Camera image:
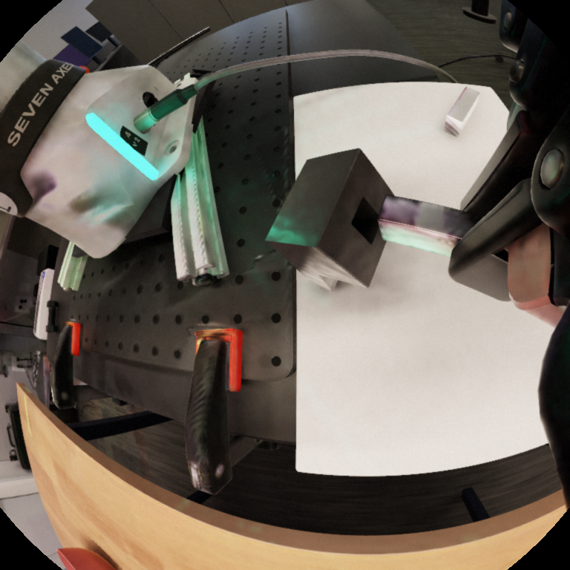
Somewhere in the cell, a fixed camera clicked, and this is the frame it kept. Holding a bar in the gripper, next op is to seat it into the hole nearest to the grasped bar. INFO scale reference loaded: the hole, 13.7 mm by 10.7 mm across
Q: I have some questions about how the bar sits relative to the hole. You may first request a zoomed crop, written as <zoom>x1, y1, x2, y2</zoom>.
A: <zoom>260, 120, 480, 340</zoom>
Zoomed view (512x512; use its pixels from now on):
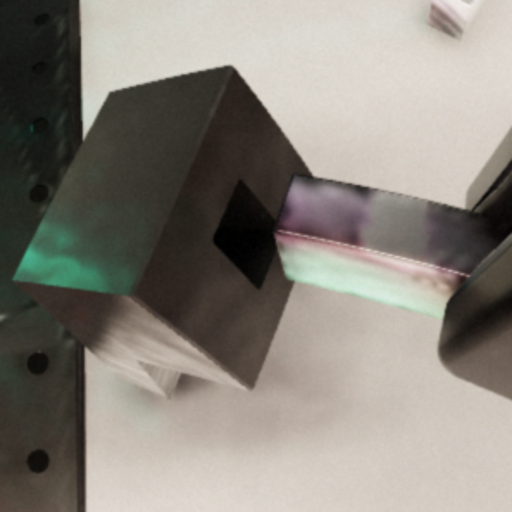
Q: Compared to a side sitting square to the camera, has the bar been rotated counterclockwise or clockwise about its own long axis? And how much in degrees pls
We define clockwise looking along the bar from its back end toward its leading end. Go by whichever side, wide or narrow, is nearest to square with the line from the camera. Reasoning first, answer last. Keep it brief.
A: Across its leading end, its midline runs from (278, 257) to (297, 198)
Square to the camera, that would run from (282, 262) to (294, 191)
So it's rolled about 30° clockwise
Final answer: Clockwise, 30°
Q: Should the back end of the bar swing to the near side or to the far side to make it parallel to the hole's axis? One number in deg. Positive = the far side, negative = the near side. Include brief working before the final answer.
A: If it were straight, the bar would be seen about 58° from end-on
It's seen about 75° from end-on
Its back end leans 75 - 58 = 17° to the far side, so its leading end points to the near side
Final answer: -17
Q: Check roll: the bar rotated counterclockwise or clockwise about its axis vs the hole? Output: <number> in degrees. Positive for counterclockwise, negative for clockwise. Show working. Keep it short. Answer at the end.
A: Across its leading end, its midline runs from (278, 257) to (297, 198)
Matched to the hole, that would run from (278, 258) to (297, 197)
So it's rolled about 1° clockwise
Final answer: -1
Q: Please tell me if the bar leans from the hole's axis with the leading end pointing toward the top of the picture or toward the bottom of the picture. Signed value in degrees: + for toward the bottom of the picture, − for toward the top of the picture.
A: -8
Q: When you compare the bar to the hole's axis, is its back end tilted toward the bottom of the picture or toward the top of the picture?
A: Down
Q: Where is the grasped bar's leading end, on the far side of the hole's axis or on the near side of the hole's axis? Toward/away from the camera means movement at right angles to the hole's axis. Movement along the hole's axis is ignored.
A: Near side
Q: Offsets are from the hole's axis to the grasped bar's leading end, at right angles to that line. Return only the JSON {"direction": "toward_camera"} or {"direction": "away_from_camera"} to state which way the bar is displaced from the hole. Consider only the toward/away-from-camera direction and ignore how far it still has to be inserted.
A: {"direction": "toward_camera"}
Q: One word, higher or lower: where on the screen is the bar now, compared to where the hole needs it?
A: higher
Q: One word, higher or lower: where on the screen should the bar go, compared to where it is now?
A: lower
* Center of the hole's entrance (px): (250, 235)
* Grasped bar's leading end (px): (288, 227)
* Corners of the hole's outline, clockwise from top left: (238, 175), (283, 230), (260, 292), (211, 241)
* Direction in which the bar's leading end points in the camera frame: [-0.79, -0.28, 0.54]
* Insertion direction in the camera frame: [-0.58, -0.21, 0.79]
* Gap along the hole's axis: 8.6 mm
